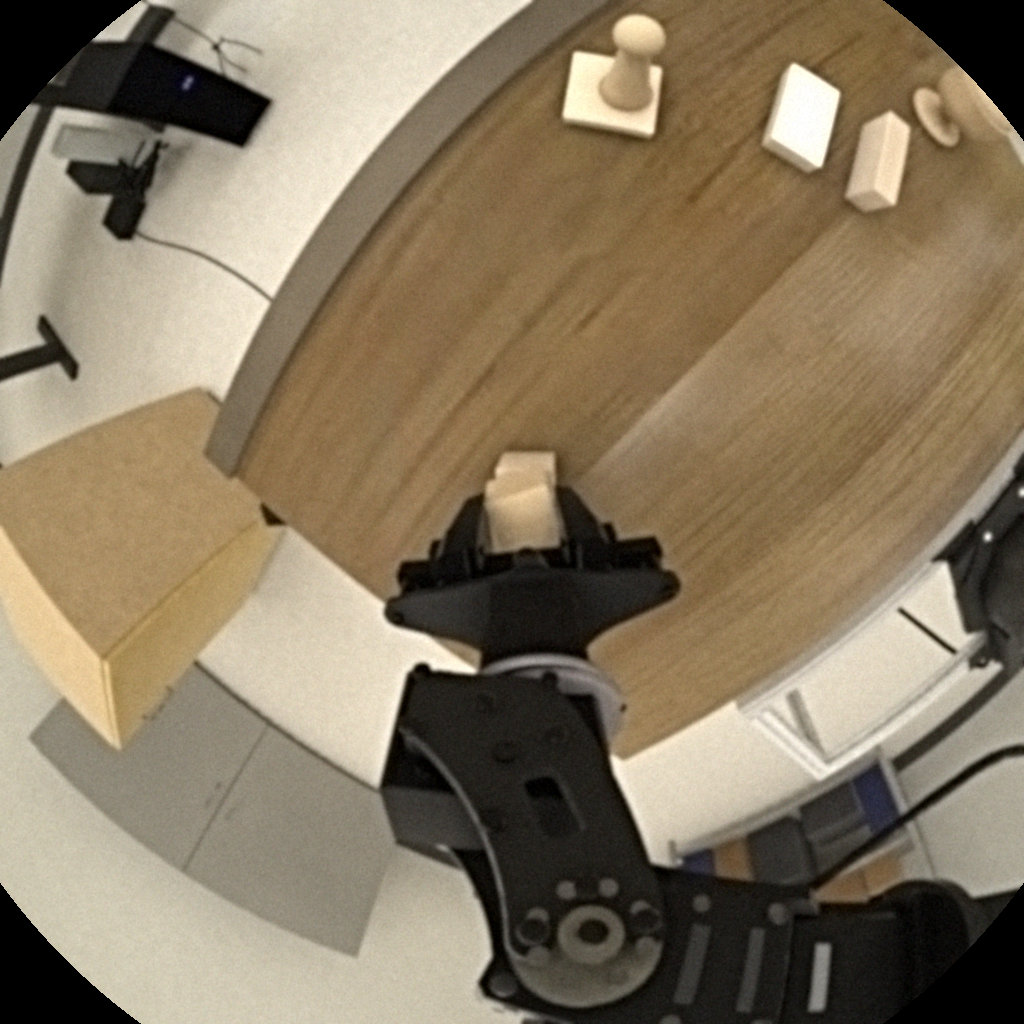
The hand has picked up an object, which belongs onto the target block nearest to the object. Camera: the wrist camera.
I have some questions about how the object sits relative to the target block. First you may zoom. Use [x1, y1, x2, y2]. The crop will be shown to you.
[460, 440, 570, 550]
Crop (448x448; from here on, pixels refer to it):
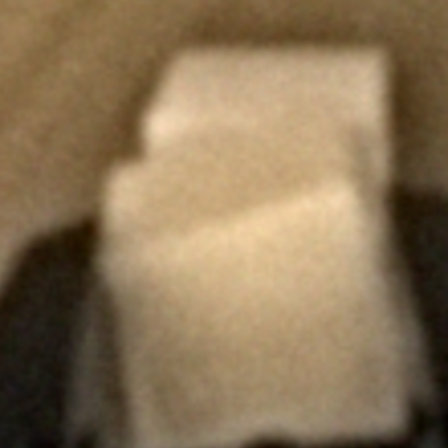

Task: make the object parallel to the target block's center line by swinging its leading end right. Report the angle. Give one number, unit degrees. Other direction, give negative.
+7

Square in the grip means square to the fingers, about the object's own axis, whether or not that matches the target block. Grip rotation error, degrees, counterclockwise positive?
+12°

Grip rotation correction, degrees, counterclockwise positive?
-12°

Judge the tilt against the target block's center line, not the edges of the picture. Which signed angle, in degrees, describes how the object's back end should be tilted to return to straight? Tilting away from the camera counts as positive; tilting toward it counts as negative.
+3°

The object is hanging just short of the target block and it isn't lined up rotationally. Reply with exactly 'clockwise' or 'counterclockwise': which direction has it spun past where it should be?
counterclockwise
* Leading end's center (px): (258, 237)
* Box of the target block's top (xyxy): [144, 119, 379, 330]
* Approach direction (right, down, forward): [0.13, -0.43, 0.89]
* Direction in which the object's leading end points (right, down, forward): [0.00, -0.42, 0.91]
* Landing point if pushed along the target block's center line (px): (262, 224)
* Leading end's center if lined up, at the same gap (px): (260, 239)
